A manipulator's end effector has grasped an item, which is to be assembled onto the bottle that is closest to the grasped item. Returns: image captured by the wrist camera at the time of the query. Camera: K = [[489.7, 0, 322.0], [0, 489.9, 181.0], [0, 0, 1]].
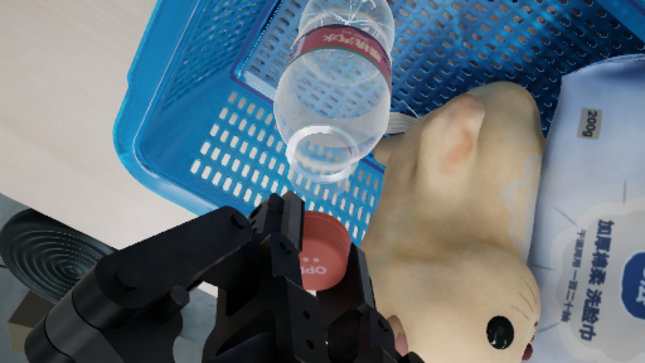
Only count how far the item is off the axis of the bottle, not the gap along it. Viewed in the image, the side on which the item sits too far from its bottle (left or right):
Right

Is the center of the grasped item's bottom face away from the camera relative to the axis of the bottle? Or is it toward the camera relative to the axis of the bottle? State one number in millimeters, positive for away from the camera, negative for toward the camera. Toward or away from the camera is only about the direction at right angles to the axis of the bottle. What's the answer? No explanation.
11.5

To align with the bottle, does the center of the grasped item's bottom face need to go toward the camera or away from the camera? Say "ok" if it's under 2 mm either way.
Toward

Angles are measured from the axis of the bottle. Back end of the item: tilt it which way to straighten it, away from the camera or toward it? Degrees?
Away from the camera, 5°

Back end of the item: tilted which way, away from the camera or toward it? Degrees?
Toward the camera, 5°
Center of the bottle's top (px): [322, 156]
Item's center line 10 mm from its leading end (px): [310, 256]
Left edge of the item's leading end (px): [278, 231]
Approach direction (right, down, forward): [0.12, -0.65, 0.75]
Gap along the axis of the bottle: 37.8 mm
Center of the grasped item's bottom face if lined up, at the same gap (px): [310, 217]
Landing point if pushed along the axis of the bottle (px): [325, 177]
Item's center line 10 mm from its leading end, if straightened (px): [310, 258]
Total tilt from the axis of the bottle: 5 degrees
